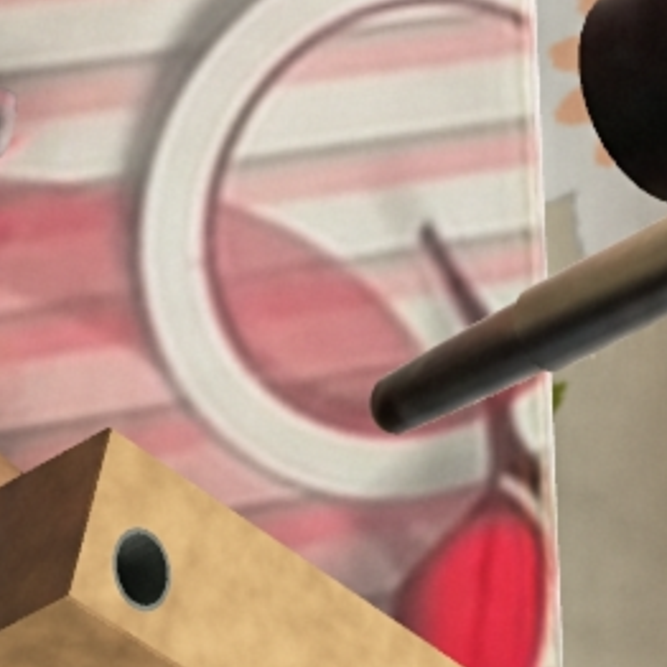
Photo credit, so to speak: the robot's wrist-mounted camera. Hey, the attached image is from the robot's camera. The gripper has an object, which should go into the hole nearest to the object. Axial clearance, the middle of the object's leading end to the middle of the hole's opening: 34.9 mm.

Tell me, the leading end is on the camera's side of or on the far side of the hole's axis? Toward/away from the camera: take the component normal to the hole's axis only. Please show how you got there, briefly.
Leading end at (385, 409), hole at (142, 569)
Gap along the axis ≈ 34.9 mm
Pushed straight in, it lands at (169, 522)
Its miss has a component of 41.3 px away from the camera
Scale that way ≈ 6.22 px/mm
Offset = 41.3 / 6.22 = 6.6 mm
So: far side

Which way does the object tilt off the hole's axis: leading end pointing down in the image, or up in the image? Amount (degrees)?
up, 1 degree

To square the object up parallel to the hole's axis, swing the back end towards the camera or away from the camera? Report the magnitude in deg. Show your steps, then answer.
If it were straight, the object would be seen about 53° from end-on
It's seen about 47° from end-on
Its back end leans 53 - 47 = 6° towards the camera, so its leading end points away from the camera
So: away, 6 degrees
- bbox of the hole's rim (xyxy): [116, 533, 167, 605]
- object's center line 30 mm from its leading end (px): (570, 315)
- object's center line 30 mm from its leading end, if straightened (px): (585, 304)
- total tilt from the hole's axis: 7 degrees
